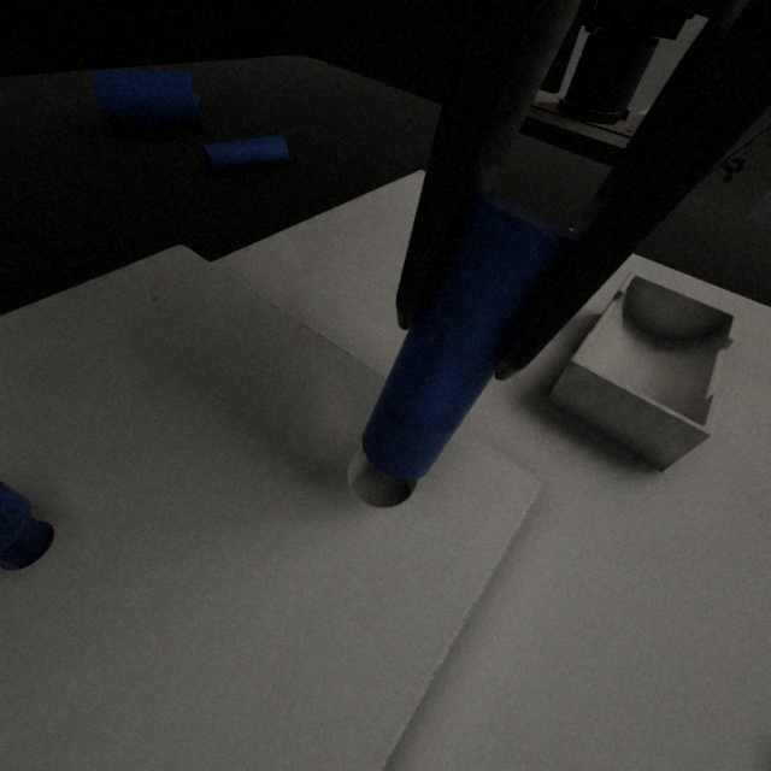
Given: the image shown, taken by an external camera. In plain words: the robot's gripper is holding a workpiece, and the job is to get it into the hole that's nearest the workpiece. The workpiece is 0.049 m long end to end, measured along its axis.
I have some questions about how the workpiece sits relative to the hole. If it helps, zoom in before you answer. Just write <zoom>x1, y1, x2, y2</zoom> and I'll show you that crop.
<zoom>260, 190, 690, 620</zoom>
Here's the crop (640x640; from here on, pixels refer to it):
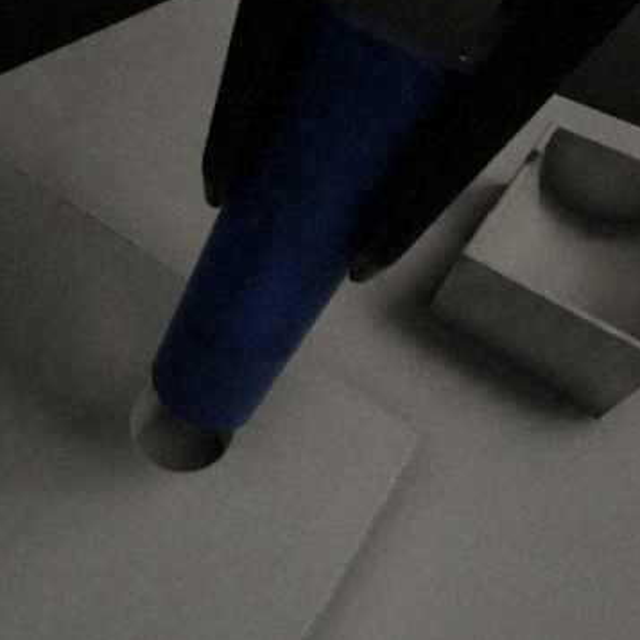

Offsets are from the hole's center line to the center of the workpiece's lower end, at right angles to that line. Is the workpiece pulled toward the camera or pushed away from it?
pulled

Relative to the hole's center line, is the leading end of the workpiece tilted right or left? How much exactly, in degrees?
13° left

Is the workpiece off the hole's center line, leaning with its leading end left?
yes

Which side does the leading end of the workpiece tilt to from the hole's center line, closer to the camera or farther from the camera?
closer

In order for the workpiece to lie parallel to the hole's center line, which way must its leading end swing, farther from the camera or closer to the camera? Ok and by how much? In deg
13° farther

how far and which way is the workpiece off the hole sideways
2.1 mm right

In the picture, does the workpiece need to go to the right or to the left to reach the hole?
It needs to go to the left.
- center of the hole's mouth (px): (182, 420)
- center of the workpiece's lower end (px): (203, 385)
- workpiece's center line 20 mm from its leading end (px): (261, 279)
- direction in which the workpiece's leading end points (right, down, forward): [-0.32, 0.73, 0.60]
